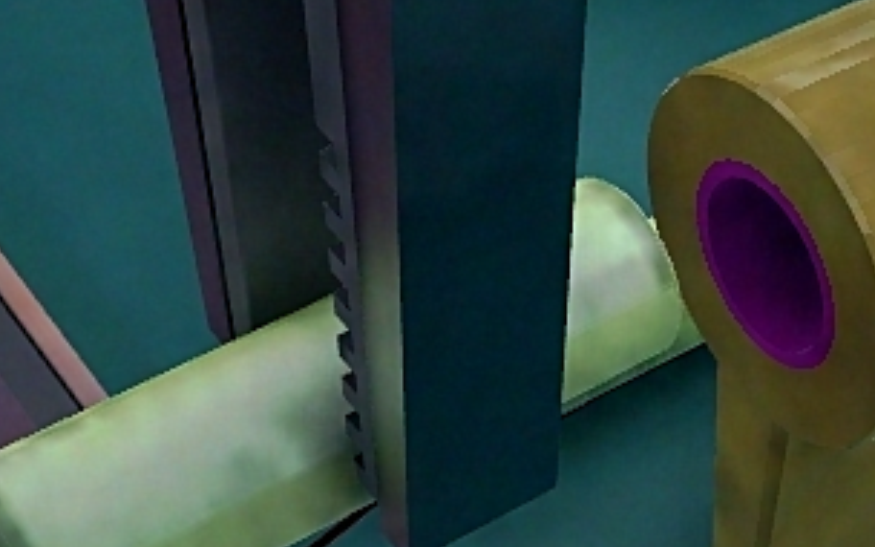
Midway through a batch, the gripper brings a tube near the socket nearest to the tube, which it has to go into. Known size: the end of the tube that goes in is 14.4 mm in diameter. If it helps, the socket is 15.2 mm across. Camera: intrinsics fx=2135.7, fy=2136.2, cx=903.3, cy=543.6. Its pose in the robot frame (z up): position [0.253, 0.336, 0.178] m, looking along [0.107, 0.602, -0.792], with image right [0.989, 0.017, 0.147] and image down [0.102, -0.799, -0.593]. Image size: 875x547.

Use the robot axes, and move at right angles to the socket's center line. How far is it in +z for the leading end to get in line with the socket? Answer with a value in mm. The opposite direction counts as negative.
-3.7

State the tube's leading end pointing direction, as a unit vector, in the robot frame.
[0.75, 0.66, 0.03]

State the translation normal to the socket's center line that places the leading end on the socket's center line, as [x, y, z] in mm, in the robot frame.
[2.2, -2.5, -3.7]

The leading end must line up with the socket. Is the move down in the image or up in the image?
Down

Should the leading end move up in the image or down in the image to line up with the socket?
Down

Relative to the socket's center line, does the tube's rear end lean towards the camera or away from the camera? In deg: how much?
Away, 1°
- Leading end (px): (635, 259)
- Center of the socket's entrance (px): (763, 266)
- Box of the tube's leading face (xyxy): [581, 171, 690, 344]
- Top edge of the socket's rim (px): (722, 179)
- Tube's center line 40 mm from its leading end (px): (160, 493)
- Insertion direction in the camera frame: [0.76, -0.44, 0.47]
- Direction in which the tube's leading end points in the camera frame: [0.76, -0.46, 0.45]
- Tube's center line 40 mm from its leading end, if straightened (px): (155, 480)
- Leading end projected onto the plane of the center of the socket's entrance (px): (743, 208)
